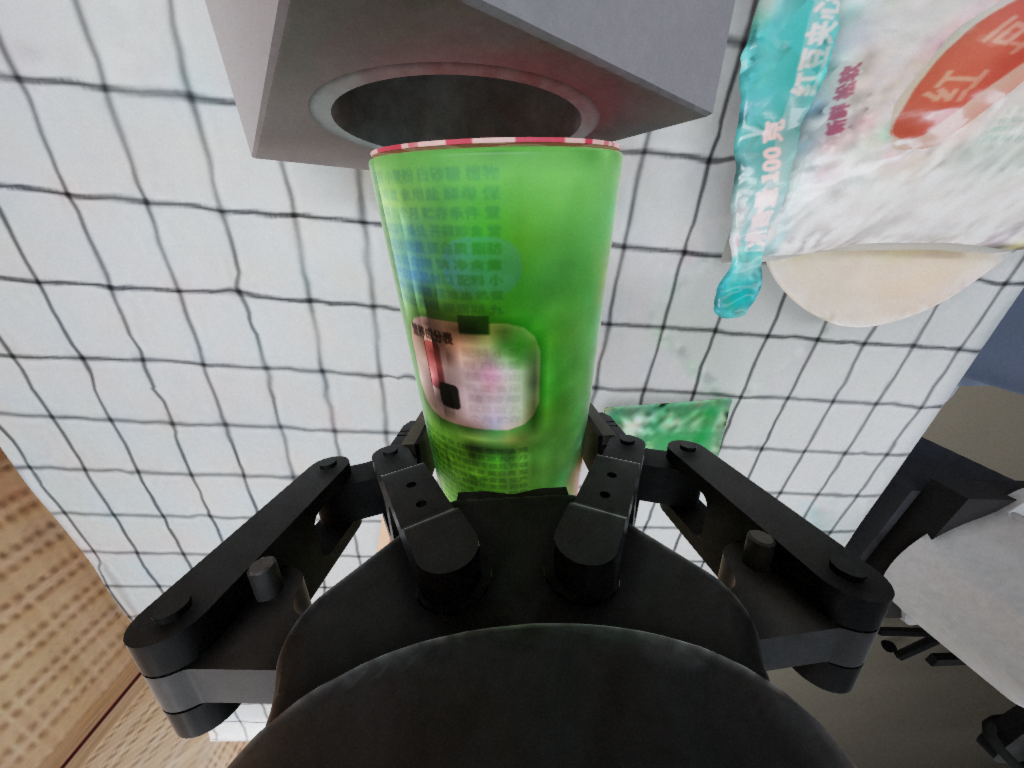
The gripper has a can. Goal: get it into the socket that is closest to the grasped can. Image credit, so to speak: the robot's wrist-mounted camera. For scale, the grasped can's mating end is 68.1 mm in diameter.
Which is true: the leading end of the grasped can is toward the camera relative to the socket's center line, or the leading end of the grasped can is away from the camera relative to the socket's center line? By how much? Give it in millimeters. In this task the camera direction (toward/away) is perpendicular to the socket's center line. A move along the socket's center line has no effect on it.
10.0 mm toward
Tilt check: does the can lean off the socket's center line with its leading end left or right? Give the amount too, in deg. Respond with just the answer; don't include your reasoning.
1° left
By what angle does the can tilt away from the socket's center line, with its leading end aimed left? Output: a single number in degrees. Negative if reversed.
+1
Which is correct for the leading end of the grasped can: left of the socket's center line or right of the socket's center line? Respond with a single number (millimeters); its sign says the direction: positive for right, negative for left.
+9.5
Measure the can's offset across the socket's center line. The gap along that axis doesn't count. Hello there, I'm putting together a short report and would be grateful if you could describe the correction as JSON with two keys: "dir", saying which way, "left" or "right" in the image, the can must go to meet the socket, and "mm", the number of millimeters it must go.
{"dir": "left", "mm": 9.5}
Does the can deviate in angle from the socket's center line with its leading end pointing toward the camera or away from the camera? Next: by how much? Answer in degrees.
7° toward
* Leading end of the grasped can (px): (497, 152)
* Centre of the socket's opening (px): (462, 129)
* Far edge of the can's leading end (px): (493, 161)
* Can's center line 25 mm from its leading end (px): (501, 249)
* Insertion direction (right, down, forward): [-0.01, -0.91, -0.42]
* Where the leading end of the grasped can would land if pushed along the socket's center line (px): (496, 118)
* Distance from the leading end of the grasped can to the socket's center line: 13.8 mm
